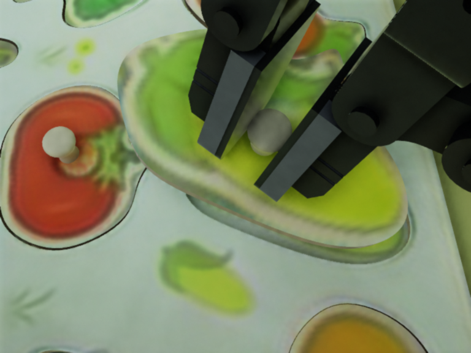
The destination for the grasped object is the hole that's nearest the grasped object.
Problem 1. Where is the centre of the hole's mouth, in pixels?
(286, 175)
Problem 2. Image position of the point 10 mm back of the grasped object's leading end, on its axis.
(266, 121)
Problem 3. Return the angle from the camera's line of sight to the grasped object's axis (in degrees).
21
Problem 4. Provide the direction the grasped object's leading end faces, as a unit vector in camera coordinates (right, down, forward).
[-0.09, 0.25, 0.96]
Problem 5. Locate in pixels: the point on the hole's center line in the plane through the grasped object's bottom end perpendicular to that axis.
(286, 120)
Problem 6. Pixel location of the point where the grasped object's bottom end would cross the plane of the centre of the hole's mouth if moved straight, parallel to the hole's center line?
(265, 187)
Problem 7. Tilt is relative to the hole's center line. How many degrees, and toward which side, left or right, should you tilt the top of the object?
10 degrees, left
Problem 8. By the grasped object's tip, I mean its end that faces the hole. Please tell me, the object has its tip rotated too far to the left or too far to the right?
Too far to the left.
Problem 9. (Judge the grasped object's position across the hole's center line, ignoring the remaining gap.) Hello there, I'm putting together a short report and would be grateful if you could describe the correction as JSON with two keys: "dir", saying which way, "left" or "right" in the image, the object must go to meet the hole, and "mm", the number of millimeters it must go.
{"dir": "right", "mm": 7}
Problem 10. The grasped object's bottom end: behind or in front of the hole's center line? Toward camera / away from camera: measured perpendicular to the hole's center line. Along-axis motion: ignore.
In front
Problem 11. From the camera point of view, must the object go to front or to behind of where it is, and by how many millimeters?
To behind, 4 mm
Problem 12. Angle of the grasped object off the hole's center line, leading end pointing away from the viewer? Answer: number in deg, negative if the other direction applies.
9
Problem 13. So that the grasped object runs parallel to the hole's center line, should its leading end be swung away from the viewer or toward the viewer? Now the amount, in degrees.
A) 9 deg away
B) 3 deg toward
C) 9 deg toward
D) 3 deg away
C
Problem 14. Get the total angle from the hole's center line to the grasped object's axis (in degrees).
13
